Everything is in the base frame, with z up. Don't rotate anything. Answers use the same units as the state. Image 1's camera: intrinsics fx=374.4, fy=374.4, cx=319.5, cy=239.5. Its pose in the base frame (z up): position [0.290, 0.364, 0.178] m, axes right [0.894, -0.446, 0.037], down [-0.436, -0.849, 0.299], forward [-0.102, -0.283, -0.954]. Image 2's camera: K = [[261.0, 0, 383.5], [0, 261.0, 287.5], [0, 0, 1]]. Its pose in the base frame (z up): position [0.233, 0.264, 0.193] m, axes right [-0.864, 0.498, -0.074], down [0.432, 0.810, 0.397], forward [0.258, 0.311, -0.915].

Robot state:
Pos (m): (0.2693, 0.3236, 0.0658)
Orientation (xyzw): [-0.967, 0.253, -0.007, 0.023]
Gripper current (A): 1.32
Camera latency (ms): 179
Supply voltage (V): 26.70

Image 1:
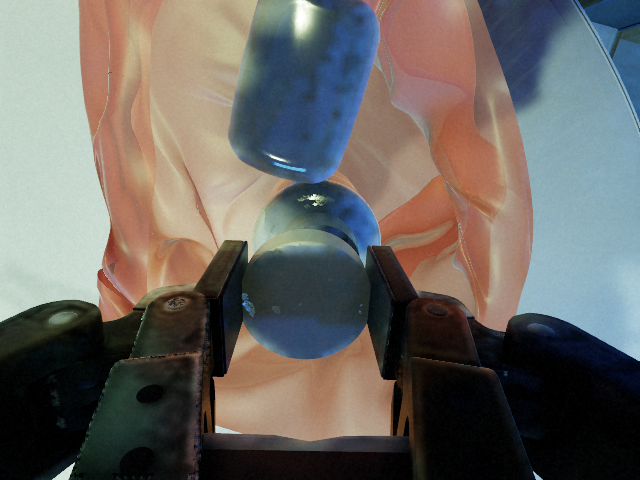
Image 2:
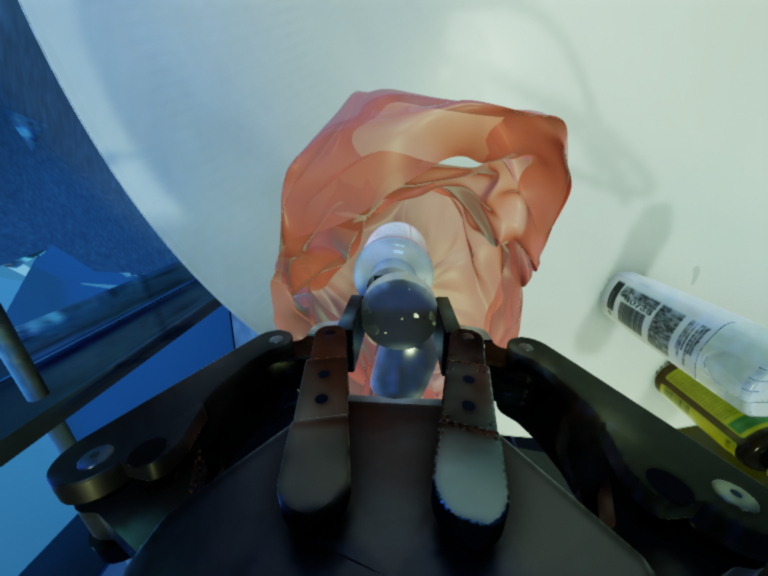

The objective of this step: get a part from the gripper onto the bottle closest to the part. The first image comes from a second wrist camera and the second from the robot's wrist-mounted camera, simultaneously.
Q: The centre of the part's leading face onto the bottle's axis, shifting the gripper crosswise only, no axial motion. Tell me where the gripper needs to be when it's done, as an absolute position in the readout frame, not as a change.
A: (0.2734, 0.3211, 0.0658)
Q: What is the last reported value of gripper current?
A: 1.32 A
